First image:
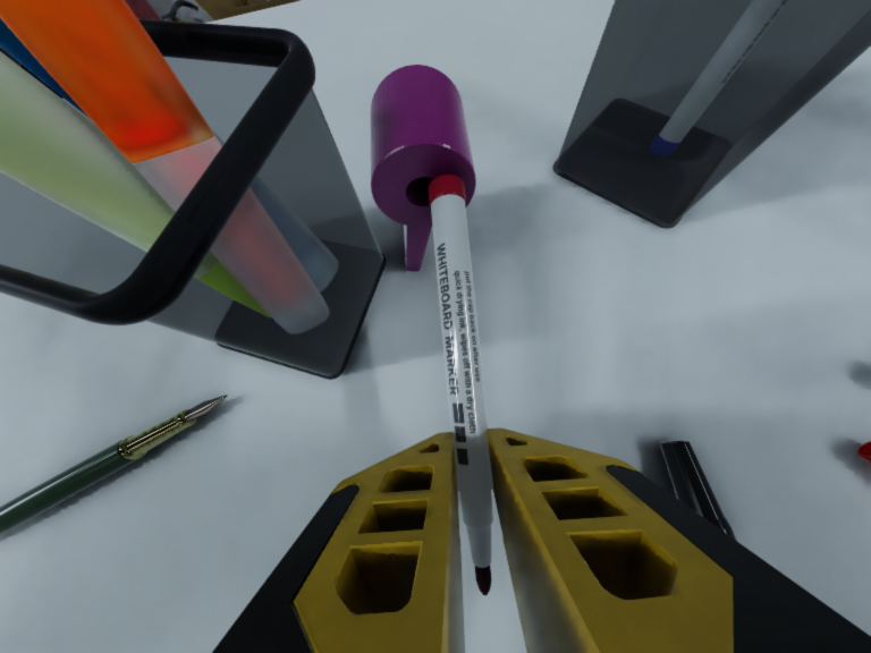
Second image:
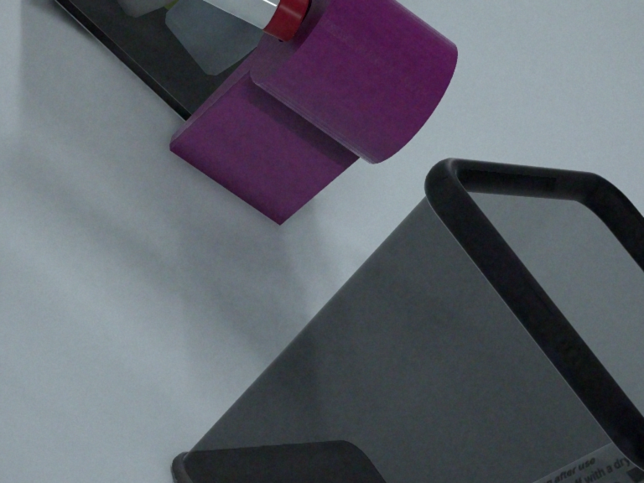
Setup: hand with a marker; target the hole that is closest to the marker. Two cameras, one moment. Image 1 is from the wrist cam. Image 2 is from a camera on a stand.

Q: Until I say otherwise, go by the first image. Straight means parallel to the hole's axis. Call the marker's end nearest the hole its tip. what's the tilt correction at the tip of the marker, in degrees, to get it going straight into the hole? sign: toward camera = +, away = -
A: -10.6°
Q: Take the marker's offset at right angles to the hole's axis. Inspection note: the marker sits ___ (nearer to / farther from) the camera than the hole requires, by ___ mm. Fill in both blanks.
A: Nearer to, 3.5 mm
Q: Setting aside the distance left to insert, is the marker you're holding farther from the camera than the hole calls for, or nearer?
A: Nearer
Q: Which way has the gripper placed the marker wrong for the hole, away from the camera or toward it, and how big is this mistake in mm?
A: Toward the camera, 3.5 mm.
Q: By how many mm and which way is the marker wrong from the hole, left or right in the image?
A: 8.3 mm right
